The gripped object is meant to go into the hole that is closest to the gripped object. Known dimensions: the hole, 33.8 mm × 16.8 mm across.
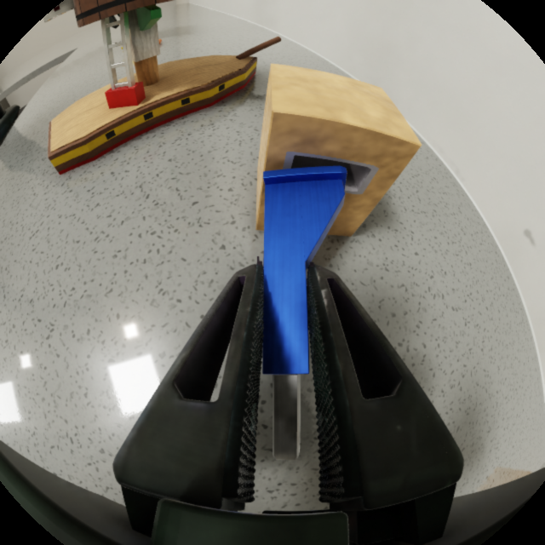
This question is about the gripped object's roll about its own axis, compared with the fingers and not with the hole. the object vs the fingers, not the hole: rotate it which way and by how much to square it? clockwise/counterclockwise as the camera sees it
clockwise, 7°
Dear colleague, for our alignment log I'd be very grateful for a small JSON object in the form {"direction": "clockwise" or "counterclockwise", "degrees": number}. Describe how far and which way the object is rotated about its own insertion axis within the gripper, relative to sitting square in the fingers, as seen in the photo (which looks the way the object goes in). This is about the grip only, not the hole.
{"direction": "counterclockwise", "degrees": 7}
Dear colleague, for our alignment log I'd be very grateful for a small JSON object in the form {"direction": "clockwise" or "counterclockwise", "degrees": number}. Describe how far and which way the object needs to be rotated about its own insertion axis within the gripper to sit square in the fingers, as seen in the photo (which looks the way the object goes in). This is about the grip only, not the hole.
{"direction": "clockwise", "degrees": 7}
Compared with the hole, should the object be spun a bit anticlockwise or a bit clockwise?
clockwise
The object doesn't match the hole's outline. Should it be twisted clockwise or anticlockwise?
clockwise
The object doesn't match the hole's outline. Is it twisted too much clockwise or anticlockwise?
anticlockwise
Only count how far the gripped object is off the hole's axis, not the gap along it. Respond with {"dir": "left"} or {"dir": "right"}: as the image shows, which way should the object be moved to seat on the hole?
{"dir": "right"}
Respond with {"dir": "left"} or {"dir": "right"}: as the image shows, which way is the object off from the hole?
{"dir": "left"}
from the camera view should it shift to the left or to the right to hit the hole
to the right
